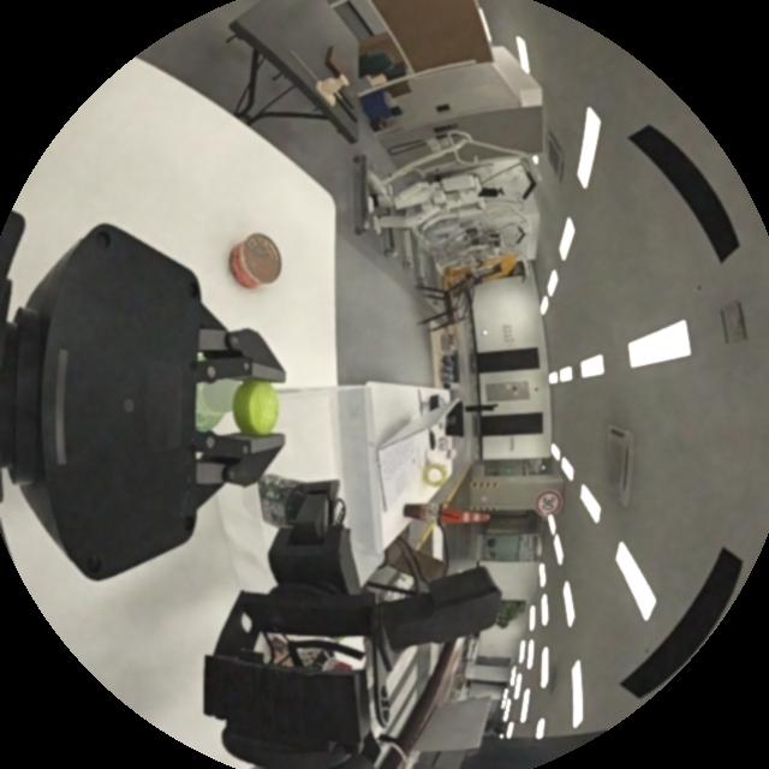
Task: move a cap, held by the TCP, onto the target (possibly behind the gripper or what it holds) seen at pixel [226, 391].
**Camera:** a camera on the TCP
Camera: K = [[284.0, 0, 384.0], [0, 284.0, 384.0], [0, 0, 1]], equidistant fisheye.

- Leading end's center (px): [249, 407]
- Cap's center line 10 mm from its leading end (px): [263, 407]
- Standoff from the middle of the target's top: 27 mm
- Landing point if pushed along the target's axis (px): [224, 408]

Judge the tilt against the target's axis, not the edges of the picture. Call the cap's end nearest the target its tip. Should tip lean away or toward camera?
away

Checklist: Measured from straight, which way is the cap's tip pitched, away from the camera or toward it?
The tip is pitched 14° toward the camera.

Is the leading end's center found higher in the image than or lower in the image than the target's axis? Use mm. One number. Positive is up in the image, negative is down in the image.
-10

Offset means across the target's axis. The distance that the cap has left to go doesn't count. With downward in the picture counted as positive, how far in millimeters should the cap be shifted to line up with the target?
-10 mm

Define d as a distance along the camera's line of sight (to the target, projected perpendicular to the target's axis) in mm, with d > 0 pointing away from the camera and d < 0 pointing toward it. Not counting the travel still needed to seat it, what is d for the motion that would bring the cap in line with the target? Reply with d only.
3

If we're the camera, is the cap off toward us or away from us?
toward us
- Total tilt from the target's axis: 14°
